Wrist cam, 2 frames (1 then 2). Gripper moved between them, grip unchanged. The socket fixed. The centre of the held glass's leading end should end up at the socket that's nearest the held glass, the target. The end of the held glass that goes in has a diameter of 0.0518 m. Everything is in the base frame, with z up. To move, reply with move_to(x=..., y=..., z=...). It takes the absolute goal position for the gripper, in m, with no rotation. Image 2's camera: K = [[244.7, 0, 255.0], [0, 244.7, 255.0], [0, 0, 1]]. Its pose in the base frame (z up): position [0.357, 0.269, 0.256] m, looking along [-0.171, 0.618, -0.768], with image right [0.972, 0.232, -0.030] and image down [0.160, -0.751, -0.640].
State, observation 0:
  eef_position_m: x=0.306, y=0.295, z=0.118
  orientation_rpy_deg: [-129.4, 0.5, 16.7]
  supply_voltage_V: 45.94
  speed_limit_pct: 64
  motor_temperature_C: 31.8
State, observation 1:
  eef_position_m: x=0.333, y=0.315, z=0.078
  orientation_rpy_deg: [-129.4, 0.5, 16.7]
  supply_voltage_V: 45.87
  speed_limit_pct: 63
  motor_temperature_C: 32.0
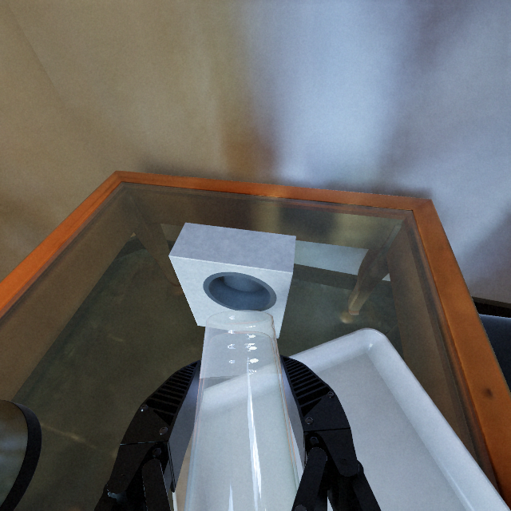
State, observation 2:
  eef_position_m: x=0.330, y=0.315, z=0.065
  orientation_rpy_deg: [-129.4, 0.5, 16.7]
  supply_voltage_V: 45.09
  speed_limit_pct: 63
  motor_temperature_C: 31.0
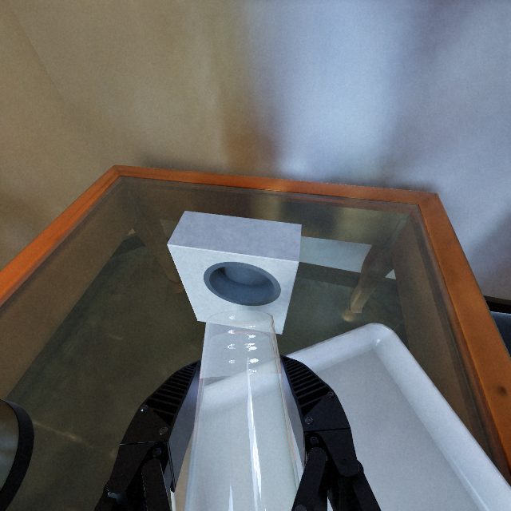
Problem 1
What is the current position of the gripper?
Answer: x=0.330, y=0.315, z=0.065
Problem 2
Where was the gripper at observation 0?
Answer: x=0.306, y=0.295, z=0.118
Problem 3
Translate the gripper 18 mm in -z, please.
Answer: move_to(x=0.330, y=0.315, z=0.047)
